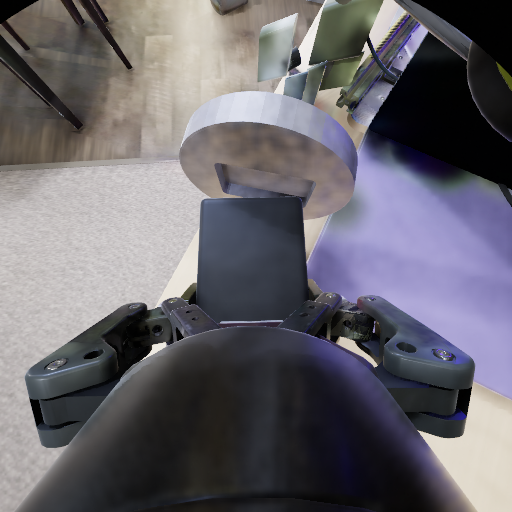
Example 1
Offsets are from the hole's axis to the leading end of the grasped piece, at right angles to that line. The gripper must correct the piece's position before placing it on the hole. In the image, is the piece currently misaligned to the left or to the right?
To the left
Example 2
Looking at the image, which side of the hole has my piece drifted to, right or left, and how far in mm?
Left, 5.9 mm
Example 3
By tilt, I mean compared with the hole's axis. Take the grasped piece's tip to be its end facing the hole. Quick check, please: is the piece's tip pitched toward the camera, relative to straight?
No
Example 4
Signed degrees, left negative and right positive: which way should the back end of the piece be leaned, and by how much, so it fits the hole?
-12.6°
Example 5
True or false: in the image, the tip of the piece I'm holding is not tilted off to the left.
False
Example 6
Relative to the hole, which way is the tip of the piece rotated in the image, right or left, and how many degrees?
Left, 12.6 degrees
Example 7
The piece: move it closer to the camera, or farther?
Closer
